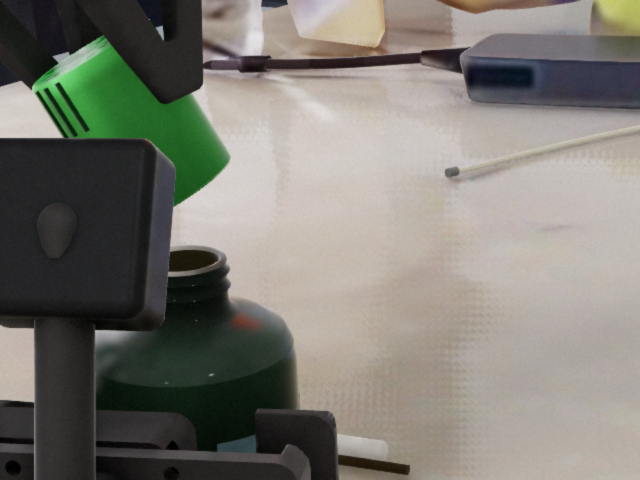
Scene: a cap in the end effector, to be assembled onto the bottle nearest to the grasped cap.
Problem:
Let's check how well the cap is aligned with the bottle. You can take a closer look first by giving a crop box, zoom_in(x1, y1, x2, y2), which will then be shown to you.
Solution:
zoom_in(0, 0, 380, 380)
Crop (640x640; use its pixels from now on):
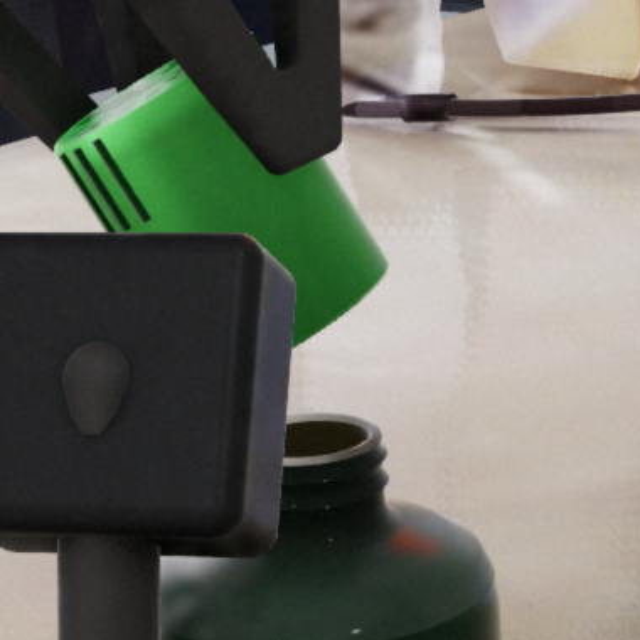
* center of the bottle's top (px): (306, 435)
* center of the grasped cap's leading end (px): (295, 321)
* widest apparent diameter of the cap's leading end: 223 px
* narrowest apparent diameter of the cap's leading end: 44 px
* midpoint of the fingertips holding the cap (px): (236, 189)
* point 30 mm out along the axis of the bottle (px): (293, 261)
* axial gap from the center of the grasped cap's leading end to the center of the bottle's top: 20 mm
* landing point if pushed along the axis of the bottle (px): (304, 436)
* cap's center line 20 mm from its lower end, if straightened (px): (285, 203)
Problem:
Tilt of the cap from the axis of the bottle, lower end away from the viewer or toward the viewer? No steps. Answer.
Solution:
toward
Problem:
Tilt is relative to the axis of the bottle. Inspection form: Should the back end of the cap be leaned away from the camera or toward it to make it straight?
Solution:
The back end should be leaned 3° toward the camera.
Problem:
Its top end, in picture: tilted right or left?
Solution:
left
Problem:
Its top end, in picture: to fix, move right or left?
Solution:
right
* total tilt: 27°
